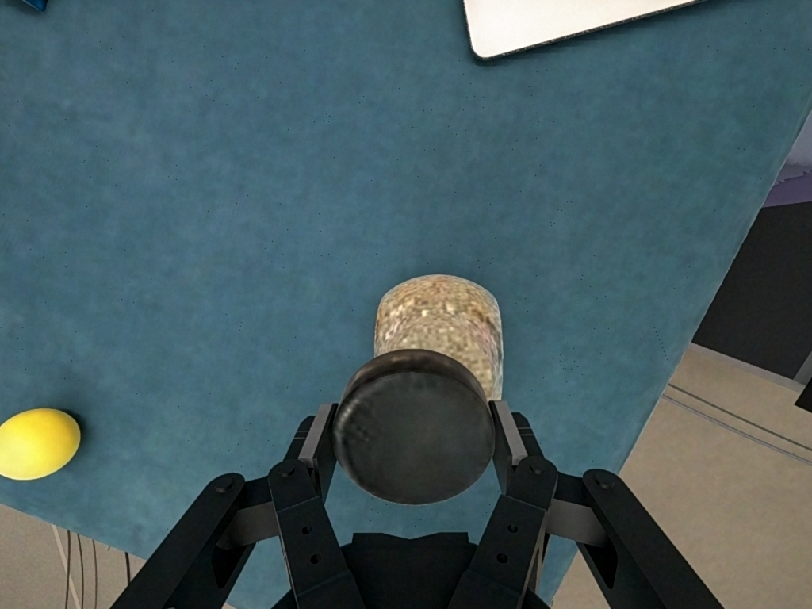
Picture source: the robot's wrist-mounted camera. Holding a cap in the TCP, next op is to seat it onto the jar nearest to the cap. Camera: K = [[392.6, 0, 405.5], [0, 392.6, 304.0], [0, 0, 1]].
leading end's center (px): [413, 415]
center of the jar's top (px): [437, 382]
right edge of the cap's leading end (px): [487, 419]
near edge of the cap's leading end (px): [419, 348]
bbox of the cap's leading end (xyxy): [340, 348, 488, 473]
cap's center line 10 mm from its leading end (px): [413, 429]
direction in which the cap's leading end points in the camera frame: [0.03, -0.33, 0.94]
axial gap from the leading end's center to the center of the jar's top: 22.2 mm
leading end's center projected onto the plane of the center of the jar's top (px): [416, 396]
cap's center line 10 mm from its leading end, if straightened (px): [412, 425]

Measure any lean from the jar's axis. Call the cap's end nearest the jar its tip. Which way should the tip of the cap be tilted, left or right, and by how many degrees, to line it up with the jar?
Right, 4 degrees

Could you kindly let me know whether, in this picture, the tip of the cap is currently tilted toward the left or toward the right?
The tip is tilted toward the left.

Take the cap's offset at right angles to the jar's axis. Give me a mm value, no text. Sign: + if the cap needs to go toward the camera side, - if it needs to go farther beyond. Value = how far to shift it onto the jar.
8.3

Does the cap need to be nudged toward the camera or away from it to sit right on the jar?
Toward it

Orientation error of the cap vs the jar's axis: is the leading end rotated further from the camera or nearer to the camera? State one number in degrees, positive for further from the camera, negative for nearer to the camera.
-11

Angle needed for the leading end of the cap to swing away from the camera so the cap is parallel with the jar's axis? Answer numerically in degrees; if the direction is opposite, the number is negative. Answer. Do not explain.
+11
